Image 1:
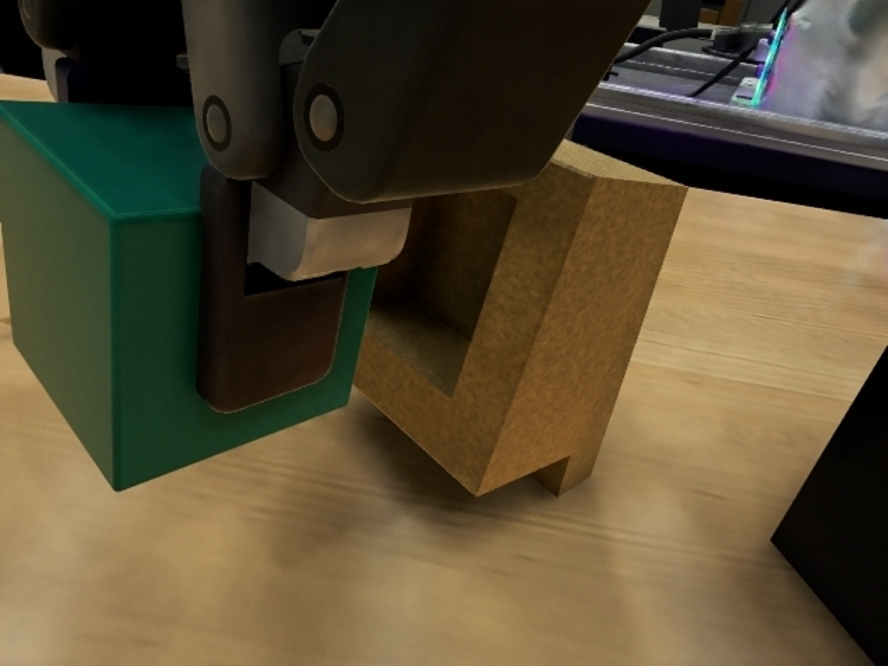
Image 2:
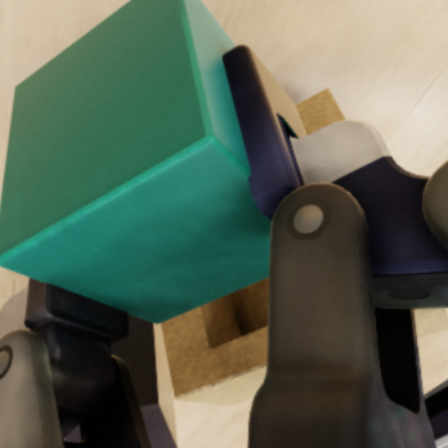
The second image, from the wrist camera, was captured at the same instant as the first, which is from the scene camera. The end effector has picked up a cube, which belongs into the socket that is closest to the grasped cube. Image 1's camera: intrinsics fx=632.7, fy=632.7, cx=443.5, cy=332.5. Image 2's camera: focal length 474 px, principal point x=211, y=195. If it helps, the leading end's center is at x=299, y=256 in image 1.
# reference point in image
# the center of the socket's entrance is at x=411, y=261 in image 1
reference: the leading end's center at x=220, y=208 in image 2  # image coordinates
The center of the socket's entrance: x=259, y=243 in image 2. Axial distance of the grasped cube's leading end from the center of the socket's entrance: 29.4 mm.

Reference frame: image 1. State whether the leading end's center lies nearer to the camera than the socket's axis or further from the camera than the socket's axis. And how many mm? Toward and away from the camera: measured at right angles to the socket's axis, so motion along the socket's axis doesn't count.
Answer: further, 1 mm
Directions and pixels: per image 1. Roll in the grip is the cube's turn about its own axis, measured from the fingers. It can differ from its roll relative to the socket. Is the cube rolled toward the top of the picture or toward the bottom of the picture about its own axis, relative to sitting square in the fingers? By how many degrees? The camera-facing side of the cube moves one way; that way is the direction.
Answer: down, 1°
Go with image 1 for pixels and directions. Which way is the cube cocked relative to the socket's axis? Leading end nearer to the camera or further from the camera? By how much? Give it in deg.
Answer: further, 1°
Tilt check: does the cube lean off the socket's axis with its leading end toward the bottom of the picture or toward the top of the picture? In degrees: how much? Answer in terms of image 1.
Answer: up, 6°
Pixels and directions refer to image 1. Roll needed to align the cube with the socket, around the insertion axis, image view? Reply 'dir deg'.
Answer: ccw 3
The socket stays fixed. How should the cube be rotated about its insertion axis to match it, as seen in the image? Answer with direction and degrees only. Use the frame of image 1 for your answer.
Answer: counterclockwise 3 degrees
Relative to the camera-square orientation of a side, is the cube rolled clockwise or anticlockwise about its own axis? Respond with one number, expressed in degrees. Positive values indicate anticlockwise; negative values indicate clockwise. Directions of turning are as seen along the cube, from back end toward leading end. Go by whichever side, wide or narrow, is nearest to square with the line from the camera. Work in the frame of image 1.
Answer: -31
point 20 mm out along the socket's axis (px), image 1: x=341, y=264
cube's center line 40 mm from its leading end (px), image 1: x=83, y=290
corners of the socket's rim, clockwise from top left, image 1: x=374, y=129, x=518, y=199, x=451, y=400, x=334, y=306
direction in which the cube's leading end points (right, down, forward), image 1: [0.68, -0.21, 0.71]
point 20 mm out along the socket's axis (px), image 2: x=230, y=219
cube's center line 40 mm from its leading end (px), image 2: x=107, y=119
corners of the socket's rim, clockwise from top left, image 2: x=177, y=211, x=303, y=147, x=366, y=286, x=210, y=349
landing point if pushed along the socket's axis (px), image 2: x=265, y=245
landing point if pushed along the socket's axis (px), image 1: x=408, y=253
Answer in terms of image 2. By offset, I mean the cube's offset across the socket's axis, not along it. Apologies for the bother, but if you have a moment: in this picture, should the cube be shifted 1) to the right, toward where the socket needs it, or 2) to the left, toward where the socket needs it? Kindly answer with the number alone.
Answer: 2
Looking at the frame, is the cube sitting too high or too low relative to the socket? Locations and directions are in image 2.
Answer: Too low
